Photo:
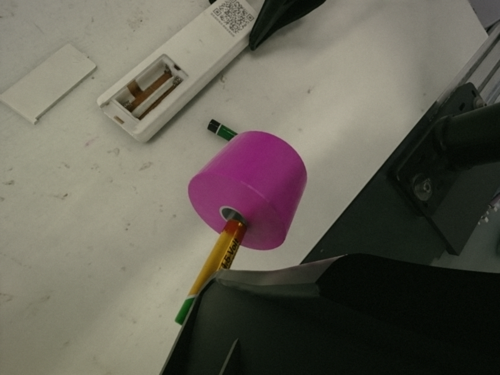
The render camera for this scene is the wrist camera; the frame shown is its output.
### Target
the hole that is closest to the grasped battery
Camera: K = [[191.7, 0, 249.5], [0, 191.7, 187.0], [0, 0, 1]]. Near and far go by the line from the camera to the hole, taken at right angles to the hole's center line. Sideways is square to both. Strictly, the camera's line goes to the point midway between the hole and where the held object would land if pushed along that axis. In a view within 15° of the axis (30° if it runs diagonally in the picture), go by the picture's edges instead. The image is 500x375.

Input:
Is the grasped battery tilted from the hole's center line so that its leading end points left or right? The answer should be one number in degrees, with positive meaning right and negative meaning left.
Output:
-5
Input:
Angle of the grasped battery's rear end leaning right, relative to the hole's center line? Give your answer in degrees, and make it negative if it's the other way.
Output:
5
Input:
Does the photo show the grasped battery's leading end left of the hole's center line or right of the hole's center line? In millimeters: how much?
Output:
right, 3.9 mm
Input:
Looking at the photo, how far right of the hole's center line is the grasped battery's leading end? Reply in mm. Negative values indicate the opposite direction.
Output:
3.9
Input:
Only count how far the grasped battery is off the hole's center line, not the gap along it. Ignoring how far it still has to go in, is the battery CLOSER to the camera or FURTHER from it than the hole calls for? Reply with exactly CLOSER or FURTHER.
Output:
FURTHER
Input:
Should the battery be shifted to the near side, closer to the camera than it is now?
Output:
Yes
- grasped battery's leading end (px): (237, 224)
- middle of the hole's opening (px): (232, 217)
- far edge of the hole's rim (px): (229, 222)
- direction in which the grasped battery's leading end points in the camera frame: [0.35, -0.68, 0.64]
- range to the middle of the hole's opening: 9.2 cm
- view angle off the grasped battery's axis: 62°
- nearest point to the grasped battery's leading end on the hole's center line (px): (231, 219)
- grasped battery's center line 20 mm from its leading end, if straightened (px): (214, 262)
